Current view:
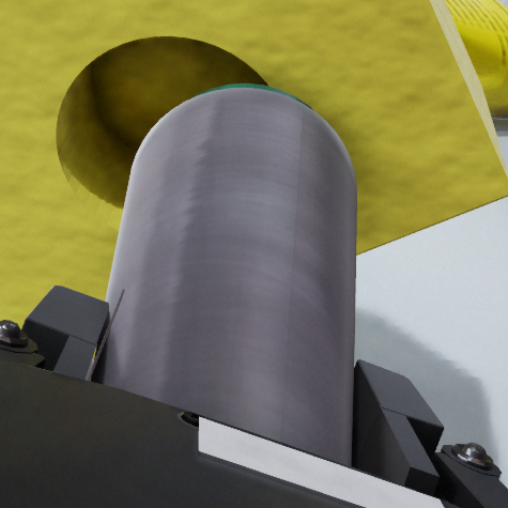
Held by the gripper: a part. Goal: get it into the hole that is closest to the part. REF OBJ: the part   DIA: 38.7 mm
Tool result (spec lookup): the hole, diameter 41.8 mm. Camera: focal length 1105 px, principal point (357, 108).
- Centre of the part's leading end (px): (245, 175)
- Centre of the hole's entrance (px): (173, 145)
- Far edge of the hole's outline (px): (152, 243)
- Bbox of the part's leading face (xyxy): [147, 83, 342, 263]
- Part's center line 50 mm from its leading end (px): (230, 316)
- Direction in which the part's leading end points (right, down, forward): [-0.05, -0.32, 0.94]
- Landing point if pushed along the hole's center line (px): (247, 166)
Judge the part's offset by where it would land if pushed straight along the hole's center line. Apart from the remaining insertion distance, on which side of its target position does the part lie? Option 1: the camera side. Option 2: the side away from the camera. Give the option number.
2
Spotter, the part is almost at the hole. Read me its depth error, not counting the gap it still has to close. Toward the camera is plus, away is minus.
-0.7 mm
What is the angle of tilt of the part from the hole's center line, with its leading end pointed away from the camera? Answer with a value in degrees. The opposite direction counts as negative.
6
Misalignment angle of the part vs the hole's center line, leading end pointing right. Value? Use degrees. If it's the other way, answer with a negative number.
-1
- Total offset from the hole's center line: 13.7 mm
